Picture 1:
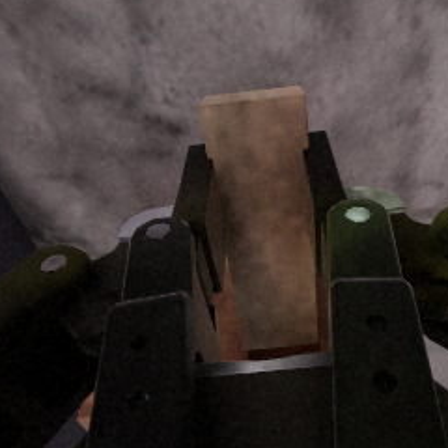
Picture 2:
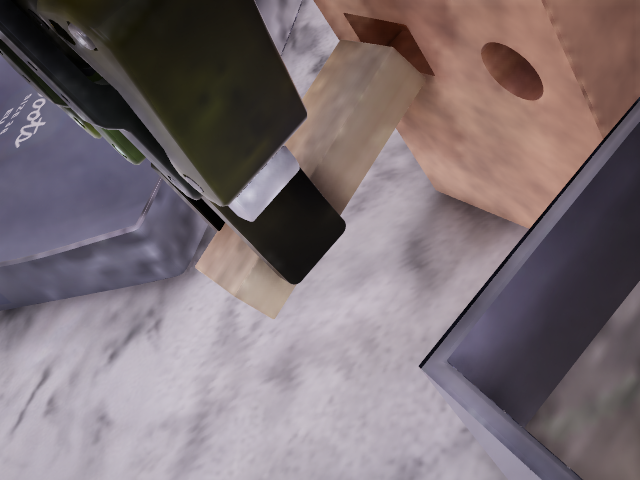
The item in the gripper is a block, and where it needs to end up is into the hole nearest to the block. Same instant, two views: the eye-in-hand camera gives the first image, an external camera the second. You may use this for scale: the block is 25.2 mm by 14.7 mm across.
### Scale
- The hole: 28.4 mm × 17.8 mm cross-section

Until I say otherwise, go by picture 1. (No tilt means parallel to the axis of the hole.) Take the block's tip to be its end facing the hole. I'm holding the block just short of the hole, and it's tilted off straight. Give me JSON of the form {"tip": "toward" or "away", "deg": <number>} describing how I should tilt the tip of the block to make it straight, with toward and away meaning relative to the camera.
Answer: {"tip": "away", "deg": 13}
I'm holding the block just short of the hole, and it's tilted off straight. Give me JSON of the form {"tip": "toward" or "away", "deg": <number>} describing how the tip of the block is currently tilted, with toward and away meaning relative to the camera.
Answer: {"tip": "toward", "deg": 13}
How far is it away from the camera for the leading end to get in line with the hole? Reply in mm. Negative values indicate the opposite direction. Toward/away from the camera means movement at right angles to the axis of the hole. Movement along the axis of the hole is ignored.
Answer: -2
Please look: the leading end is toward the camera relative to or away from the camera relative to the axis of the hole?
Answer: Away
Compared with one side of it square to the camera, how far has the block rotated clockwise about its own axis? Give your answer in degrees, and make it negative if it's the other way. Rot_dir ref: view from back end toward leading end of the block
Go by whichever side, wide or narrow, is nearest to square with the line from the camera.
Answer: 2
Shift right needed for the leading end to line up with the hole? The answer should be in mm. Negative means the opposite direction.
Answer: 0
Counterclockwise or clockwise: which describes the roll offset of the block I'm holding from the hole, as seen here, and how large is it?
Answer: Counterclockwise, 4°.
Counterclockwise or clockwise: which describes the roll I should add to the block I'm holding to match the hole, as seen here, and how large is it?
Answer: Clockwise, 4°.
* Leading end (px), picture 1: (280, 334)
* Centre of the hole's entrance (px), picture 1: (282, 344)
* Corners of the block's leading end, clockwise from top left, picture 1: (245, 325), (313, 318), (318, 344), (244, 351)
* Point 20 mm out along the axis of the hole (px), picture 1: (278, 307)
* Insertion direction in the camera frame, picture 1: [0.08, 0.65, 0.76]
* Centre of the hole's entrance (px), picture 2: (388, 43)
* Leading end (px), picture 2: (382, 58)
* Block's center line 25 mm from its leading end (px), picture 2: (333, 135)
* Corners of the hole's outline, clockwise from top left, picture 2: (342, 12), (406, 24), (435, 76), (372, 60)
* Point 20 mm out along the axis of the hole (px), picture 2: (339, 94)
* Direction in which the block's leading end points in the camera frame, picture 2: [0.53, -0.84, 0.06]
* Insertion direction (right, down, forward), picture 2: [0.67, -0.72, 0.18]
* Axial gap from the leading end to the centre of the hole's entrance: 4 mm
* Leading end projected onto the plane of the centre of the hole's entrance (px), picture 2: (391, 48)
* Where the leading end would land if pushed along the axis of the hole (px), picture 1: (281, 340)
